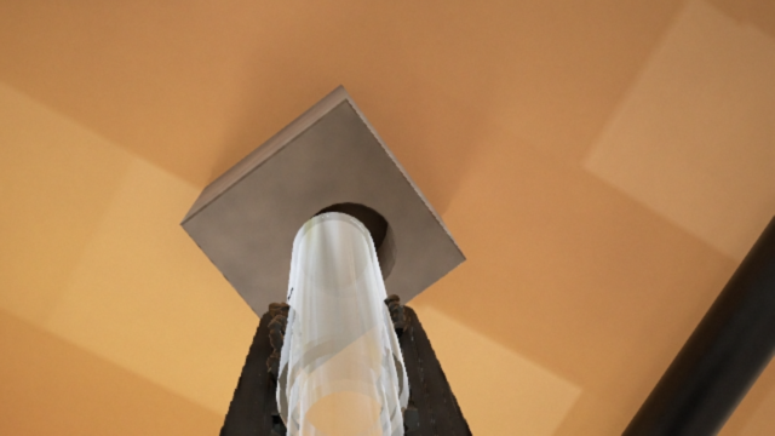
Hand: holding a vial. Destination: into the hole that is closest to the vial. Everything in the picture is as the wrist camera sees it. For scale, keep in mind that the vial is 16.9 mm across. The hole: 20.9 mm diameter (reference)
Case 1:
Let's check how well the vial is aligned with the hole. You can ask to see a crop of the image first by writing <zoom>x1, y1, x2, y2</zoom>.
<zoom>260, 120, 470, 330</zoom>
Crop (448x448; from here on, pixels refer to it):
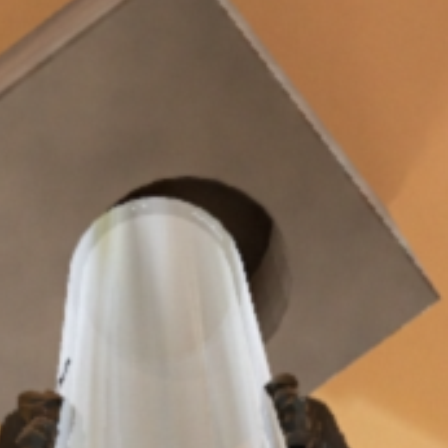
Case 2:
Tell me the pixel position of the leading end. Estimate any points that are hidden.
(156, 278)
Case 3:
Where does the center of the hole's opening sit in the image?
(186, 279)
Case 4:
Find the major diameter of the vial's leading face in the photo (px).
174 px
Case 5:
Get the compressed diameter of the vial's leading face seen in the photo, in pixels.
166 px
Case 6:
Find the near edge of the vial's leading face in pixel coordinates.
(148, 194)
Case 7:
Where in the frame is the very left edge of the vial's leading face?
(69, 287)
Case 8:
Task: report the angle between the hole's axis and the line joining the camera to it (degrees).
16.3°
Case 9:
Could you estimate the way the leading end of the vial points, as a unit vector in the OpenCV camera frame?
[-0.08, -0.23, 0.97]
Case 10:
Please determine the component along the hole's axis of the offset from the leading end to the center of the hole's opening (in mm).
0.2 mm
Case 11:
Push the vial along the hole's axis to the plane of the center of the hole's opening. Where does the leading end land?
(156, 278)
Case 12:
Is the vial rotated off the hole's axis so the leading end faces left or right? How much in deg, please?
left, 0.1°
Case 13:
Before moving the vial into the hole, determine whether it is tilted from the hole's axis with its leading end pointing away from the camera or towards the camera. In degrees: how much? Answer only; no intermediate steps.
away, 0.2°
